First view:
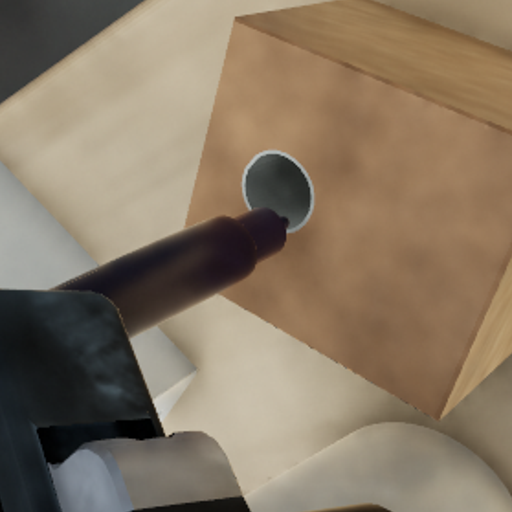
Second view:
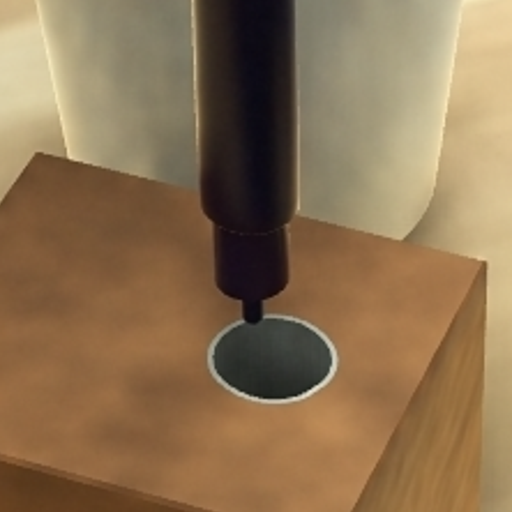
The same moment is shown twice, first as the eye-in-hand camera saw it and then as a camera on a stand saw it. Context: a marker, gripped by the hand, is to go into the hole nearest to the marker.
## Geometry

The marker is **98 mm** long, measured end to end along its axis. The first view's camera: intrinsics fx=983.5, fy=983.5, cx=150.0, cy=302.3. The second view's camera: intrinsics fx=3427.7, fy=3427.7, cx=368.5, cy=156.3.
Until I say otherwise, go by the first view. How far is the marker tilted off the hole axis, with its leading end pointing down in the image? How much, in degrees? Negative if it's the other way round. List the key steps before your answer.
Leading end at (285, 221)
30 mm back along its center line: (192, 266)
If it were straight, that would be at (191, 264)
The difference has a component of 2.5 px down in the image
At about 6.01 px/mm, that's 2.5 / 6.01 = 0.4 mm
Its rear end leans asin(0.4 / 30) = 1° that way, so its leading end points up in the image
Answer: -1
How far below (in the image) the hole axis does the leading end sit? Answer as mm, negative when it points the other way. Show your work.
Leading end at (285, 221), hole at (277, 192)
Gap along the axis ≈ 1.3 mm
Pushed straight in, it lands at (289, 219)
Its miss has a component of 29.9 px down in the image
Scale that way ≈ 5.29 px/mm
Offset = 29.9 / 5.29 = 5.7 mm
Answer: 5.7
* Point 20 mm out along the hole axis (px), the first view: (216, 217)
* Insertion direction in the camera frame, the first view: [0.62, -0.30, 0.72]
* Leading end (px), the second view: (253, 322)
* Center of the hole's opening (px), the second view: (272, 358)
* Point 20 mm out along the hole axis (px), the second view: (270, 234)
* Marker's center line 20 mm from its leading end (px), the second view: (248, 197)
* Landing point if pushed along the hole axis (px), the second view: (253, 330)
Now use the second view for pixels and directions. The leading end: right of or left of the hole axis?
Left
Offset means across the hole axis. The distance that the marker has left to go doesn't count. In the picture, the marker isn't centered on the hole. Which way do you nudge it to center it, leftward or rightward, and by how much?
Rightward, 2.3 mm
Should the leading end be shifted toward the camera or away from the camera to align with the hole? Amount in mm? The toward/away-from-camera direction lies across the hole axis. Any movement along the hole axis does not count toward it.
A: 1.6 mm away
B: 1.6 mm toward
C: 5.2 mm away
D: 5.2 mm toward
D
